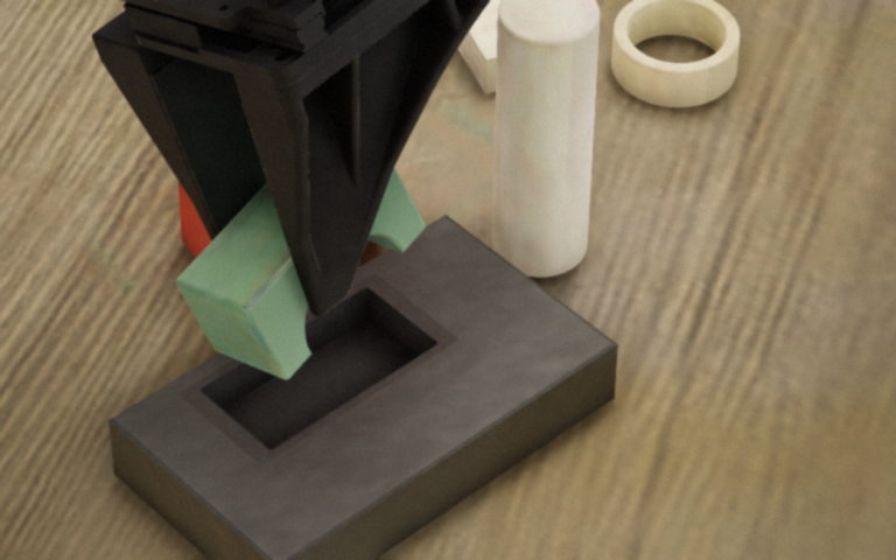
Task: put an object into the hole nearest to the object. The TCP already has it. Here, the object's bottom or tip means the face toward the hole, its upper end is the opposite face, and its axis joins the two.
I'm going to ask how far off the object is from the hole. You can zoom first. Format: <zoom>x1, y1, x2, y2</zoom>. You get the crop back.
<zoom>160, 70, 590, 500</zoom>
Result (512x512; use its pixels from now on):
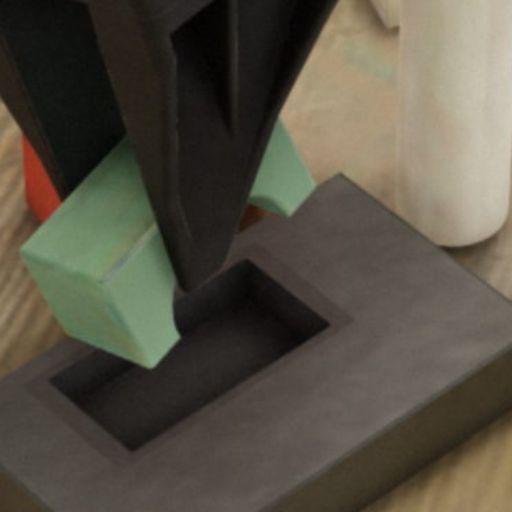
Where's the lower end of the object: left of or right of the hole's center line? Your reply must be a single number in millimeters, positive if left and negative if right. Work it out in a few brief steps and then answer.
Bottom at (192, 260), hole at (190, 352)
Gap along the axis ≈ 28.9 mm
Pushed straight in, it lands at (194, 349)
Its miss has a component of 4.4 px right
Scale that way ≈ 4.26 px/mm
Offset = 4.4 / 4.26 = 1.0 mm
Answer: -1.0
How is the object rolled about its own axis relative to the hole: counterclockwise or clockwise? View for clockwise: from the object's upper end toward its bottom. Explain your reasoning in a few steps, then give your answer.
Across its bottom, its midline runs from (108, 353) to (274, 171)
Matched to the hole, that would run from (98, 348) to (284, 175)
So it's rolled about 7° counterclockwise
Answer: Counterclockwise
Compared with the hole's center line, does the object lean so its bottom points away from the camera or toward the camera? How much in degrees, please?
2° toward
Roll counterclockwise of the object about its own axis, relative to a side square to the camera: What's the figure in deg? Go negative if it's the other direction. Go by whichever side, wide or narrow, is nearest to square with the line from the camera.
27
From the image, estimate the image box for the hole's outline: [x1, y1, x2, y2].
[46, 257, 331, 452]
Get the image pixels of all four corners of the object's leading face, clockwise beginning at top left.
(230, 155), (318, 186), (152, 371), (65, 335)
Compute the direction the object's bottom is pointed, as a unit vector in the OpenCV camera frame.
[0.36, 0.68, 0.64]
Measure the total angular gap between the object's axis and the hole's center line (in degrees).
21
